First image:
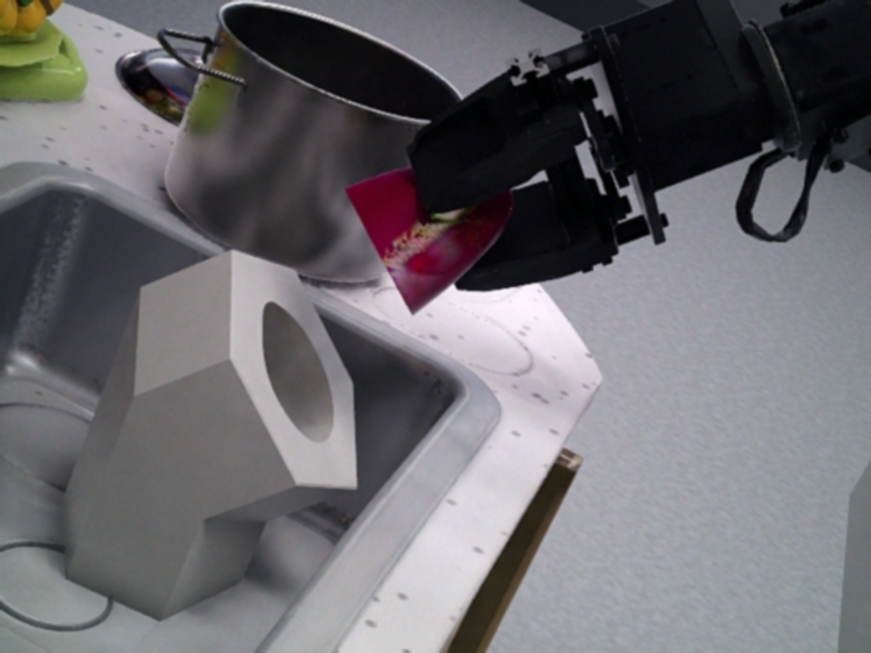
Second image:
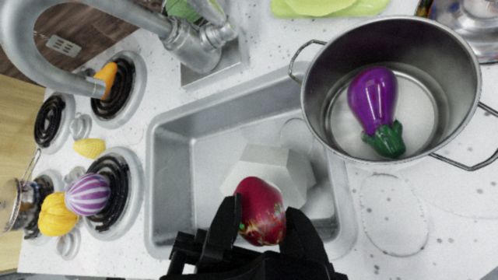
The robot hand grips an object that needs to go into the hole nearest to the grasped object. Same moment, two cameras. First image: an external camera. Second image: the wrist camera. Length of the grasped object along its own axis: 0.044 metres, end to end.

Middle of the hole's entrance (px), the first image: (297, 371)
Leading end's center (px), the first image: (378, 252)
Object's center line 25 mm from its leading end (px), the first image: (452, 213)
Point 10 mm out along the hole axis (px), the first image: (326, 360)
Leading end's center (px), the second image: (256, 200)
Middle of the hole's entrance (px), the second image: (260, 195)
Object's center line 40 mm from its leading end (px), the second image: (261, 235)
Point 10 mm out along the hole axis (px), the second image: (258, 203)
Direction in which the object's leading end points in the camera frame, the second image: [-0.04, -0.31, 0.95]
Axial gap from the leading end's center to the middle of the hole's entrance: 34.8 mm
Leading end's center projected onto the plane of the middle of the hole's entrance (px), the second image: (264, 174)
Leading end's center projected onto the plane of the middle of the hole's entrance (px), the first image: (278, 292)

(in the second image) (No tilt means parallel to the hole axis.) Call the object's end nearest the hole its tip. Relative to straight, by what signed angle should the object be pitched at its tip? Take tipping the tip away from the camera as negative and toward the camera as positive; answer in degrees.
+14°

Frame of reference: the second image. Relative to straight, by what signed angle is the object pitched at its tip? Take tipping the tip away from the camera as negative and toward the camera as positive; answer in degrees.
-14°

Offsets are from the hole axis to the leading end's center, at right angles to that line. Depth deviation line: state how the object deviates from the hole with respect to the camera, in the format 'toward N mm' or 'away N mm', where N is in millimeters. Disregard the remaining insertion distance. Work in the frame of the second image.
toward 25.9 mm

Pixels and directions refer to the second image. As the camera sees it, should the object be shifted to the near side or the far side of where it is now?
the far side

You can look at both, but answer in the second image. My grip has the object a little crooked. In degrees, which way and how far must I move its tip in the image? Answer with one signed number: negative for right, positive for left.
-13°

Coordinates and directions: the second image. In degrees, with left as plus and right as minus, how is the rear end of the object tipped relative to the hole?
-13°
